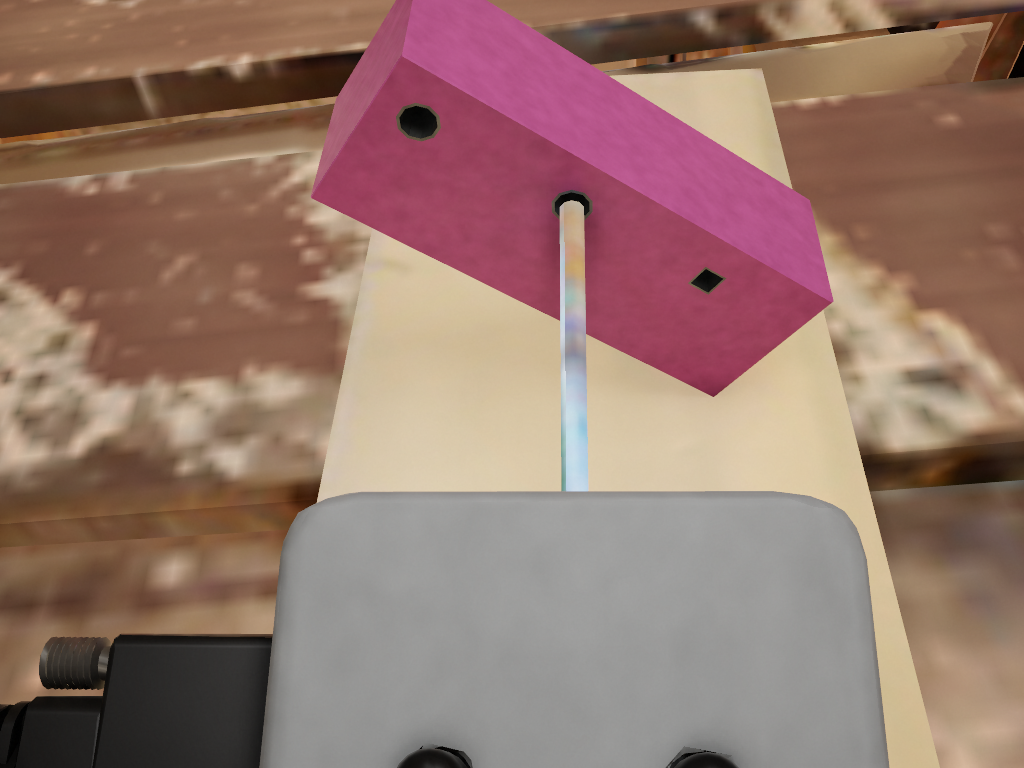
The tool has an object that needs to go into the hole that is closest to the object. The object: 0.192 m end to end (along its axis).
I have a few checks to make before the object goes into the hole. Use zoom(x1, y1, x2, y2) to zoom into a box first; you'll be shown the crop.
zoom(520, 150, 690, 320)
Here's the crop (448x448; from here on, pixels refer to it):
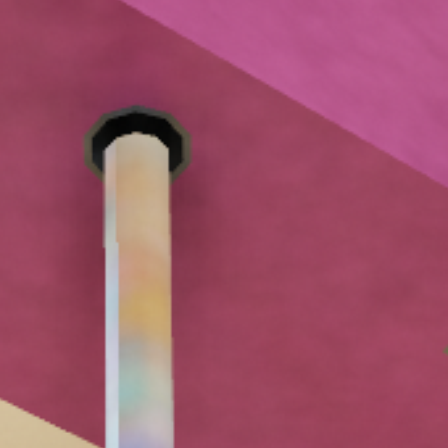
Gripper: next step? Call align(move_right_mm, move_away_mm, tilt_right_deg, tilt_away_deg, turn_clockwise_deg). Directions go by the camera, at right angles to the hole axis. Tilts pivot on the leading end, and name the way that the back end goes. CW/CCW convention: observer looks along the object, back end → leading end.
align(0.1, 1.6, 0, -6, 0)
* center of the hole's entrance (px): [137, 149]
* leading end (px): [136, 145]
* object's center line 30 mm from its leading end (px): [139, 377]
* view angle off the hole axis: 38.9°
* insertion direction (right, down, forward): [0.04, -0.75, 0.66]
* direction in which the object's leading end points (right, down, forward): [0.03, -0.81, 0.58]
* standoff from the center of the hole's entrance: 1.3 mm
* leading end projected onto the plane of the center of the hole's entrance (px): [136, 136]
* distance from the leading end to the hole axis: 1.6 mm
